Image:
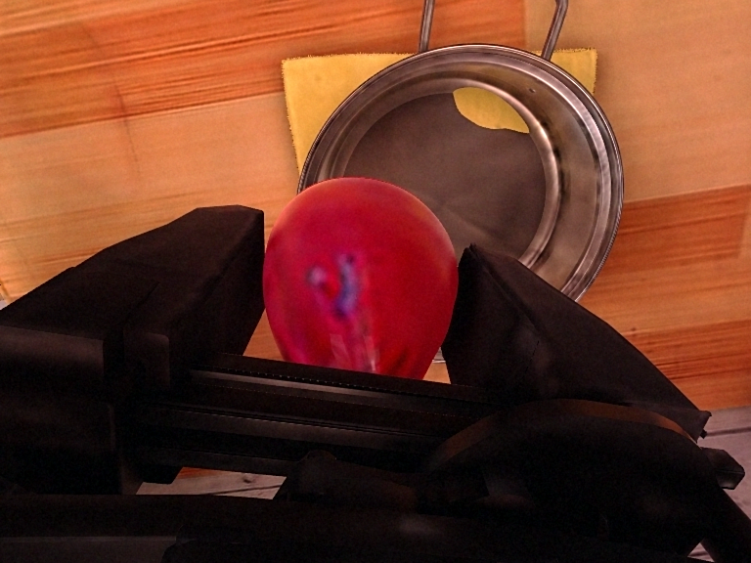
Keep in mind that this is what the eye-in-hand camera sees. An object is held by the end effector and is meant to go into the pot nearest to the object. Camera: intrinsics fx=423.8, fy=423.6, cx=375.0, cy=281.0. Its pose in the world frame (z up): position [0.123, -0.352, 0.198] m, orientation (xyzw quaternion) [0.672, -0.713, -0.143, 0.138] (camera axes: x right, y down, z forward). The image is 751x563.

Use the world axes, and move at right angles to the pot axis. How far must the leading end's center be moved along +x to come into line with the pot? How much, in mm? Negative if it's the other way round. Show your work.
Move right ≈ 29.0 mm, along [0.24, -0.97, 0.00]
Move farther from the camera ≈ 8.2 mm, along [-0.97, -0.24, 0.00]
x: 29.0 × 0.24 + 8.2 × -0.97 = -1.0 mm
Final answer: -1.0
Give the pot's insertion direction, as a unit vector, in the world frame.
[0.00, 0.00, -1.00]
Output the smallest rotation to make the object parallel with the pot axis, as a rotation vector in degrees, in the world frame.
[-3, 0, 0]
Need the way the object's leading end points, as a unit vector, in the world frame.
[0.00, 0.05, -1.00]
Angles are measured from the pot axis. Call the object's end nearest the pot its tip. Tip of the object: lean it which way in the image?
Right
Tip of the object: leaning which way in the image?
Left
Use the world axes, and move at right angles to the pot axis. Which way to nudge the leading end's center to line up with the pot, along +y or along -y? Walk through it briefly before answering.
Move right ≈ 29.0 mm, along [0.24, -0.97, 0.00]
Move farther from the camera ≈ 8.2 mm, along [-0.97, -0.24, 0.00]
y: 29.0 × -0.97 + 8.2 × -0.24 = -30.1 mm
Final answer: -y
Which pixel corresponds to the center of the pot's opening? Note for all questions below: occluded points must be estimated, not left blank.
(457, 225)
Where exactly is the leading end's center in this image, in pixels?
(356, 267)
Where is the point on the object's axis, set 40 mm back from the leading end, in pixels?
(361, 360)
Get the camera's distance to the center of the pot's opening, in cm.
13.5 cm
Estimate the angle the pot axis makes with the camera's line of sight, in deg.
19°
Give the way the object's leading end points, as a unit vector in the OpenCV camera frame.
[-0.06, -0.38, 0.92]
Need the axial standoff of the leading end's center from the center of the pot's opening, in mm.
33.8 mm
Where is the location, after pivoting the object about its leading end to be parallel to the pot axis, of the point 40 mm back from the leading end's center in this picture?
(347, 363)
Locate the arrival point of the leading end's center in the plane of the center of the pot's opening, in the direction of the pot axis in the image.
(360, 228)
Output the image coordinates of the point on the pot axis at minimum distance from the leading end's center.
(484, 264)
